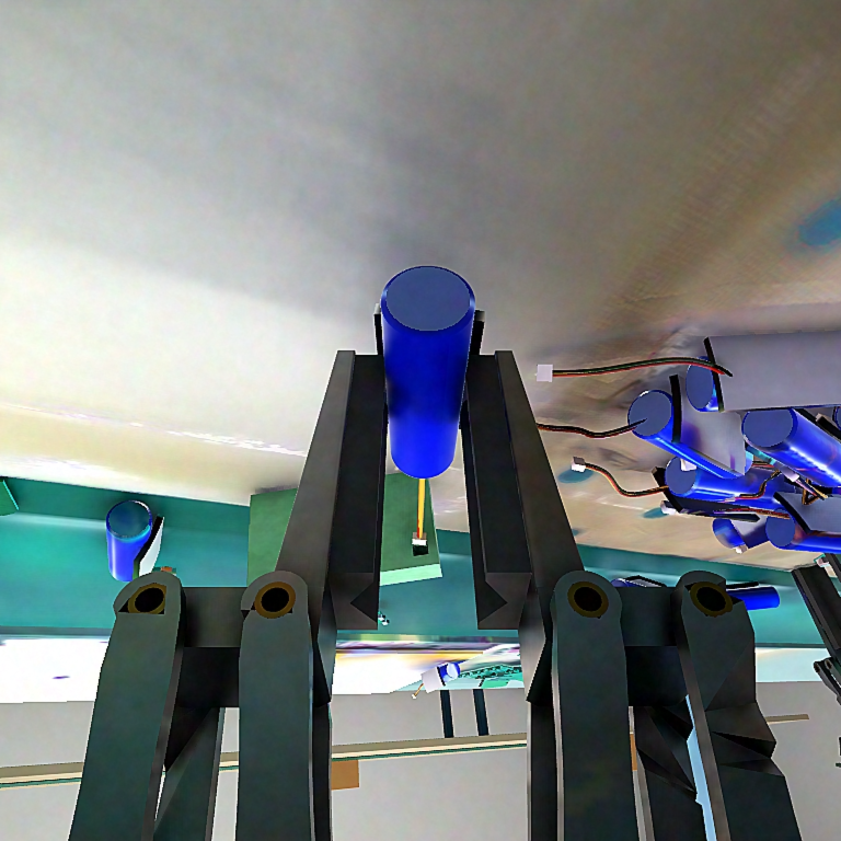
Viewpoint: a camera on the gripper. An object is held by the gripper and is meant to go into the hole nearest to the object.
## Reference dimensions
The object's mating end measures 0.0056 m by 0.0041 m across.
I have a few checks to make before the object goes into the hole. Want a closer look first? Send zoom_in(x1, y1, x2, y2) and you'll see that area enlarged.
zoom_in(350, 500, 460, 610)
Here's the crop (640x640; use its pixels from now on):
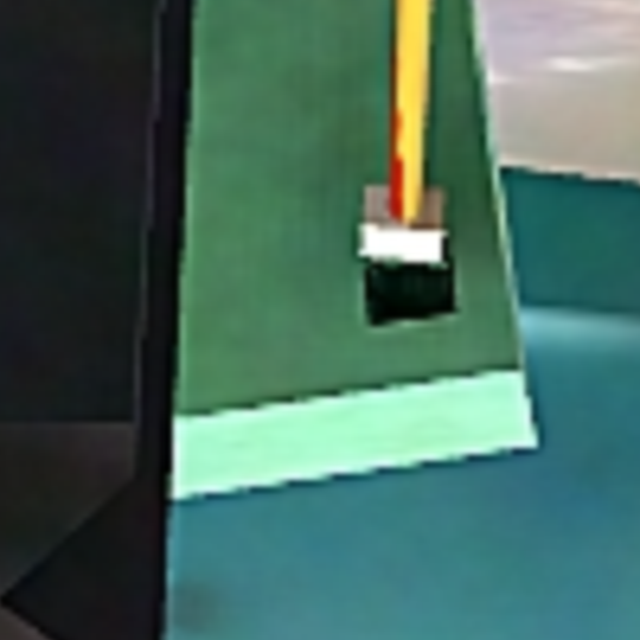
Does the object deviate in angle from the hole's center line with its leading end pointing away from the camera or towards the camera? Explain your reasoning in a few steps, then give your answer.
Leading end at (402, 235)
30 mm back along its center line: (408, 81)
If it were straight, that would be at (355, 75)
The difference has a component of 20.7 px towards the camera
At about 14.59 px/mm, that's 20.7 / 14.59 = 1.4 mm
Its tail end leans asin(1.4 / 30) = 3° that way, so its leading end points away from the camera
So: Away
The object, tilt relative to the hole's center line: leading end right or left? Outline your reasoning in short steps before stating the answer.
Leading end at (402, 235)
30 mm back along its center line: (408, 81)
If it were straight, that would be at (355, 75)
The difference has a component of 48.2 px right
At about 15.7 px/mm, that's 48.2 / 15.7 = 3.1 mm
Its tail end leans asin(3.1 / 30) = 6° that way, so its leading end points left
So: Left
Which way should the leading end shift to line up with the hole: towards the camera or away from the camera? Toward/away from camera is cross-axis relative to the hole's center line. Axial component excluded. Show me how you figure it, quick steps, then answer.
Leading end at (402, 235), hole at (409, 287)
Gap along the axis ≈ 2.4 mm
Pushed straight in, it lands at (406, 246)
Its miss has a component of 39.5 px away from the camera
Scale that way ≈ 13.38 px/mm
Offset = 39.5 / 13.38 = 3.0 mm
So: Towards
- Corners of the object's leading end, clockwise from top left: (365, 209), (443, 214), (440, 261), (362, 257)
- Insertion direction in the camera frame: [0.10, 0.52, 0.85]
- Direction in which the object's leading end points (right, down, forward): [-0.01, 0.51, 0.86]
